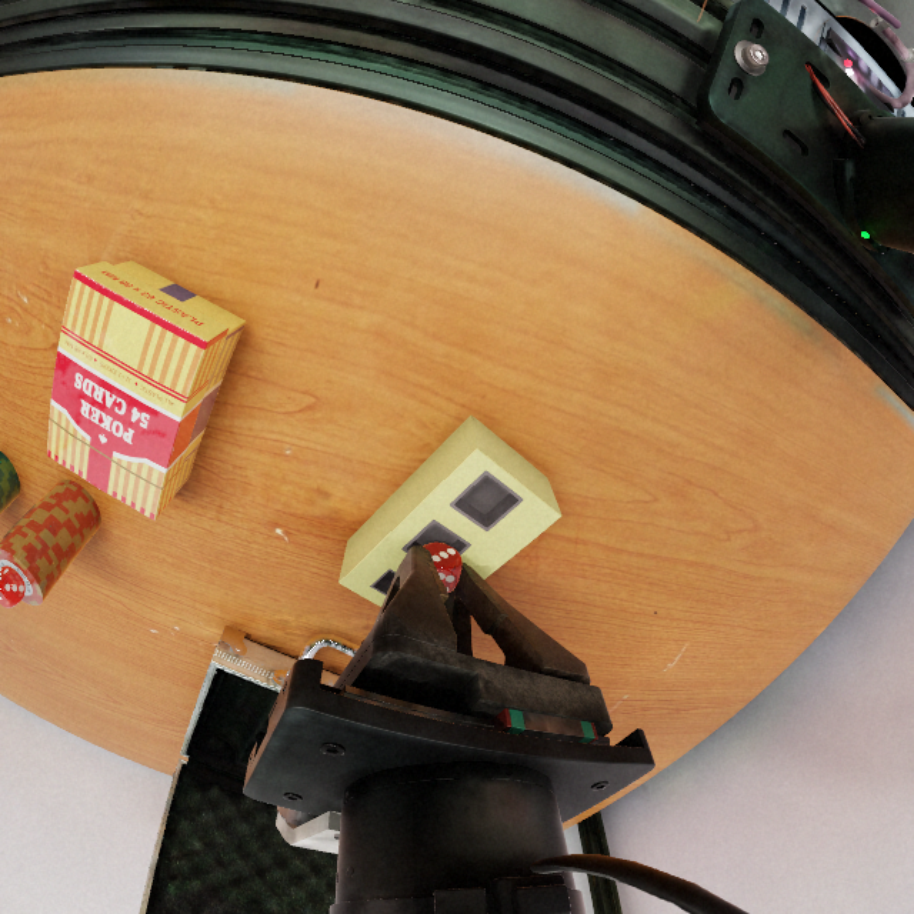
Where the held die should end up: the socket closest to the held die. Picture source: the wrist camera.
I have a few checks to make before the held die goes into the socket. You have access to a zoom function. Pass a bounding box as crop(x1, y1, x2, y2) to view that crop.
crop(370, 450, 520, 600)
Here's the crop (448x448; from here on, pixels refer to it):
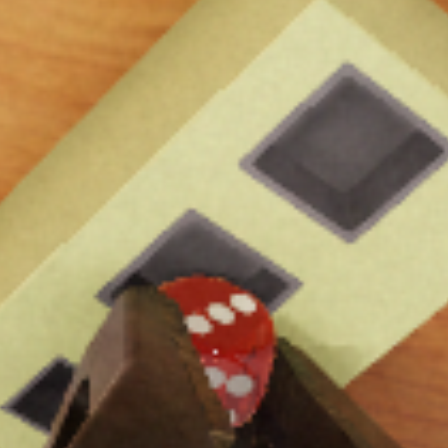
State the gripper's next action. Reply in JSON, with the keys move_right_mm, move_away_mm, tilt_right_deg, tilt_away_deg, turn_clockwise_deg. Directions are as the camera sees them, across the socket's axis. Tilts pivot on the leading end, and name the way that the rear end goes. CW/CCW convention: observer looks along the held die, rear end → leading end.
{"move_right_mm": 0.1, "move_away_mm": -0.3, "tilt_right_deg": -1, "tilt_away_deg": 2, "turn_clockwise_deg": 21}
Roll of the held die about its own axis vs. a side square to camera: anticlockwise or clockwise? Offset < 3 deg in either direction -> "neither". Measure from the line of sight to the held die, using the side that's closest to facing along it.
Clockwise
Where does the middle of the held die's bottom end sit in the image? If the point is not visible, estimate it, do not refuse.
[199, 318]
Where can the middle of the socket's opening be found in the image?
[199, 291]
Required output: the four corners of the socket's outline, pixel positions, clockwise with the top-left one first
[106, 296], [191, 218], [292, 285], [206, 358]
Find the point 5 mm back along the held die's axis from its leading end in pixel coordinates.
[200, 341]
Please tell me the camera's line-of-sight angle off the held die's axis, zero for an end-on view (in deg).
40.1
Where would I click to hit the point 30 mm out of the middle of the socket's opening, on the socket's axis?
[201, 441]
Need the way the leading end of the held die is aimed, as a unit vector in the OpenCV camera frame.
[-0.07, -0.47, 0.88]
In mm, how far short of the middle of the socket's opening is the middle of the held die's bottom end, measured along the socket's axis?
5.7 mm
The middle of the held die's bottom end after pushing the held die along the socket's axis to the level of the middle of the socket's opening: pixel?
[198, 292]
